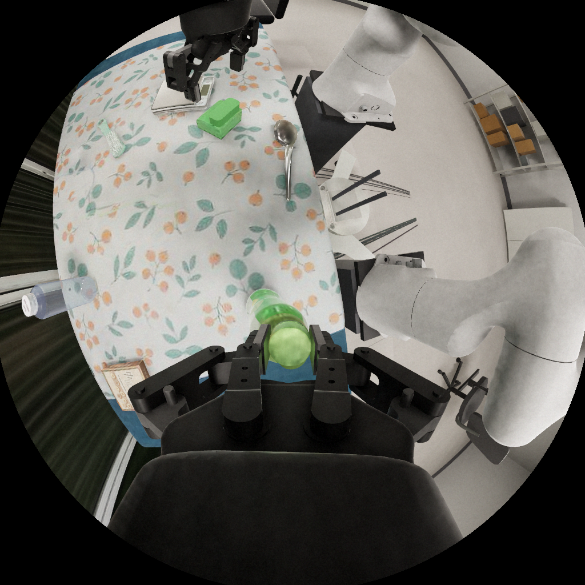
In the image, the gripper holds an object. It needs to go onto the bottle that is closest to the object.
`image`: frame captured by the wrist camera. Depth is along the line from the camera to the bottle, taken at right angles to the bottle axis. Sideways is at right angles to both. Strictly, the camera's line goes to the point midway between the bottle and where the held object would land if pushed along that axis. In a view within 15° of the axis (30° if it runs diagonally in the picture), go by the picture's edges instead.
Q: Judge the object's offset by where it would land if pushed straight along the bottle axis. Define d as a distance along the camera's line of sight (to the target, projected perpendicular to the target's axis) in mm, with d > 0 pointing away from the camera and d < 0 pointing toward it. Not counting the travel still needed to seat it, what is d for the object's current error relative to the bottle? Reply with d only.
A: -16
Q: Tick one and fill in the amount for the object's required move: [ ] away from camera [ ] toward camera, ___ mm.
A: Away from camera, 16 mm
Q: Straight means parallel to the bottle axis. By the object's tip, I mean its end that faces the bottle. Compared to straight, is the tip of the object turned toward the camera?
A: No
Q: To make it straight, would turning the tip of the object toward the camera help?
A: Yes
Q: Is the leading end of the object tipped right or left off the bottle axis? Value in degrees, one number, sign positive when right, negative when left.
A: 13
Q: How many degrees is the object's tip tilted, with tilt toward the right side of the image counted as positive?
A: 13°
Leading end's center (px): (290, 339)
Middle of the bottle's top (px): (292, 355)
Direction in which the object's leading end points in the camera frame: [0.01, -0.15, 0.99]
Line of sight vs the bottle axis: 30°
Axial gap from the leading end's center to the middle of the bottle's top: 4 mm
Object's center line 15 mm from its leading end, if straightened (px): (295, 346)
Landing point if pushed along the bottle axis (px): (288, 337)
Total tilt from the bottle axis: 14°
